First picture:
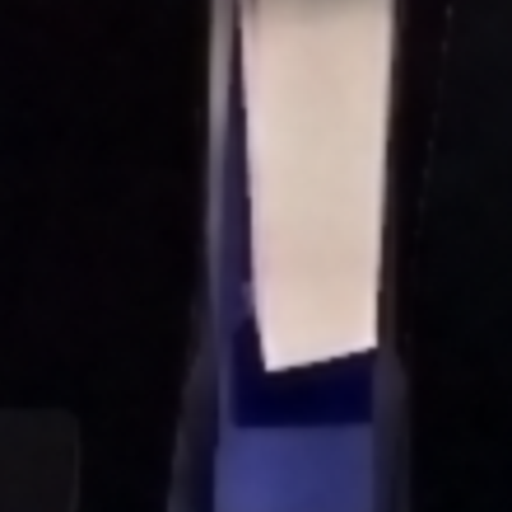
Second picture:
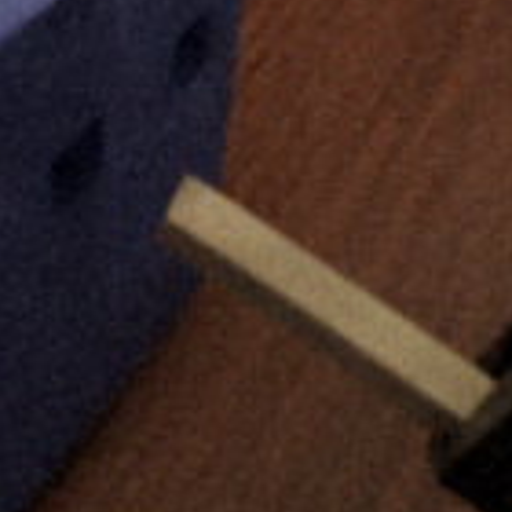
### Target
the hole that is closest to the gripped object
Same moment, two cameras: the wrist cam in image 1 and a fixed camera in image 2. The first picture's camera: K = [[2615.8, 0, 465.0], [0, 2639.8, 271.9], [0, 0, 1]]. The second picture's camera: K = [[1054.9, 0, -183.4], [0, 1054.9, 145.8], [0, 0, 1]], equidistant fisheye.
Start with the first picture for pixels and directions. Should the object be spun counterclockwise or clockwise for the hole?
Clockwise
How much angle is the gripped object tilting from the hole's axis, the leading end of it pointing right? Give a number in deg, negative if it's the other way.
+1
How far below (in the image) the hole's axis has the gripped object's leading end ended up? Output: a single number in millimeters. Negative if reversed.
0
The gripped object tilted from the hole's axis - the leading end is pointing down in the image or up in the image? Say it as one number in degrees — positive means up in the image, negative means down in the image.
-14
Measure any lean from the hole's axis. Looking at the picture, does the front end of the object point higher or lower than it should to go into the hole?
lower
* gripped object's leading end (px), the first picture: [314, 327]
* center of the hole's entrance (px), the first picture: [313, 353]
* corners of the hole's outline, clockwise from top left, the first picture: [226, 283], [397, 279], [401, 423], [229, 428]
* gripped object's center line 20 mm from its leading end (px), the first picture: [311, 200]
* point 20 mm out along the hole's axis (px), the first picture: [313, 309]
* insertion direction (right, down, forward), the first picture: [-0.06, 0.17, 0.98]
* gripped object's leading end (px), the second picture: [167, 204]
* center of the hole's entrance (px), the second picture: [78, 168]
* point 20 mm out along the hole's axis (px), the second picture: [220, 225]
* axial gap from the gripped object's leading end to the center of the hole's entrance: 13 mm
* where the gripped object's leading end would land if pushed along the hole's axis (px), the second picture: [78, 168]
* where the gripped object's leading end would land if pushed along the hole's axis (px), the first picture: [314, 354]
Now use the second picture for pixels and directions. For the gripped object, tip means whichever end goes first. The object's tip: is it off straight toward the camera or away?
Toward, by 9°.
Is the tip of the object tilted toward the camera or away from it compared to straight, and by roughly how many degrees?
Toward the camera, 9°
